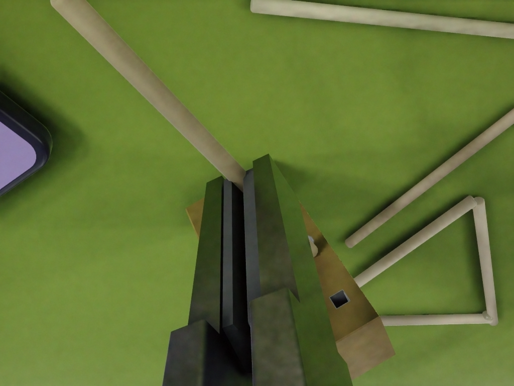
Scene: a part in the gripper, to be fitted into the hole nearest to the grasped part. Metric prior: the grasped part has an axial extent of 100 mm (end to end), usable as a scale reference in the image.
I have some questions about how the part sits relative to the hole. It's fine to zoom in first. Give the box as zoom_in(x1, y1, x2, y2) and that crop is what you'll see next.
zoom_in(280, 210, 380, 310)
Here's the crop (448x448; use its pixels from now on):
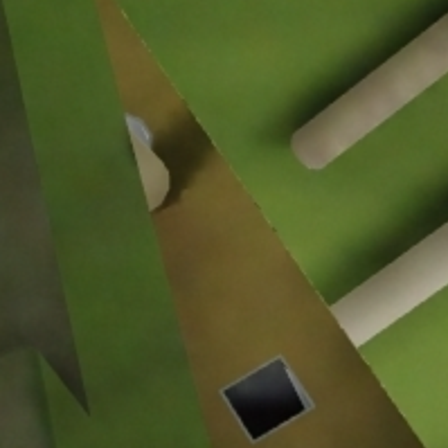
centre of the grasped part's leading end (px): (142, 188)
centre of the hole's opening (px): (107, 150)
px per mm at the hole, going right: 15.2
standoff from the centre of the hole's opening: 1 mm
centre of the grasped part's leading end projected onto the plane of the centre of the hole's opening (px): (145, 194)
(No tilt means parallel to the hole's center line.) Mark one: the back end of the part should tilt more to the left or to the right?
right
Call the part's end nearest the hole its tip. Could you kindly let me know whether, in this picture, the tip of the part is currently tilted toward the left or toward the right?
The tip is tilted toward the right.
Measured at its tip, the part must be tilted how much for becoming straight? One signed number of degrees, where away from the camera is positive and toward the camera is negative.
-9°
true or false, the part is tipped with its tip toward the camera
false
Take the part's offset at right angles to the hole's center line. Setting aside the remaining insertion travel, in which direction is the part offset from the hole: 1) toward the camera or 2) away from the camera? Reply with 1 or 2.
1
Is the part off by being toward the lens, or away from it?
Toward the lens, 5 mm.
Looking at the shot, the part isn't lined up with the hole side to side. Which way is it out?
Right
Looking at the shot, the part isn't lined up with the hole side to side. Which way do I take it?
Left
